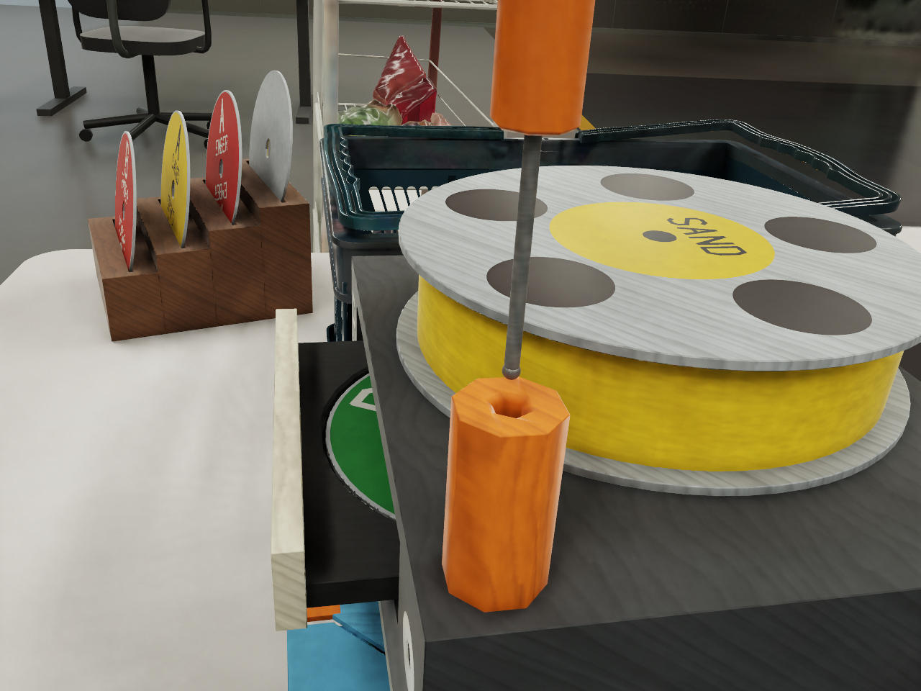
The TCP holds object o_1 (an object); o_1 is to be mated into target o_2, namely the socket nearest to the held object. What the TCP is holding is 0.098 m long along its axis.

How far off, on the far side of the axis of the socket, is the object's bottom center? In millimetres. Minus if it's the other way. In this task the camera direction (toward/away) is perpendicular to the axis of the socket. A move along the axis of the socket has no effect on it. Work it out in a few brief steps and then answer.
Bottom at x=510, y=378, socket at x=510, y=404
Gap along the axis ≈ 6.6 mm
Pushed straight in, it lands at x=507, y=408
Its miss has a component of 3.9 px nearer to the camera
Scale that way ≈ 2.64 px/mm
Offset = 3.9 / 2.64 = 1.5 mm
So: -1.5

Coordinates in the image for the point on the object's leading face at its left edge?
x=501, y=377

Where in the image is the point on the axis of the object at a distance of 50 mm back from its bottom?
x=535, y=114

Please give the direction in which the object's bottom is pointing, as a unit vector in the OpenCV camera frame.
[-0.05, 0.89, 0.46]

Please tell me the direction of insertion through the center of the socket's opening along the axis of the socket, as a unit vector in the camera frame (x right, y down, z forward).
[-0.05, 0.89, 0.46]

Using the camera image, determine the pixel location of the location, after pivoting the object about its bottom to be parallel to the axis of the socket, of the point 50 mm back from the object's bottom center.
x=535, y=115
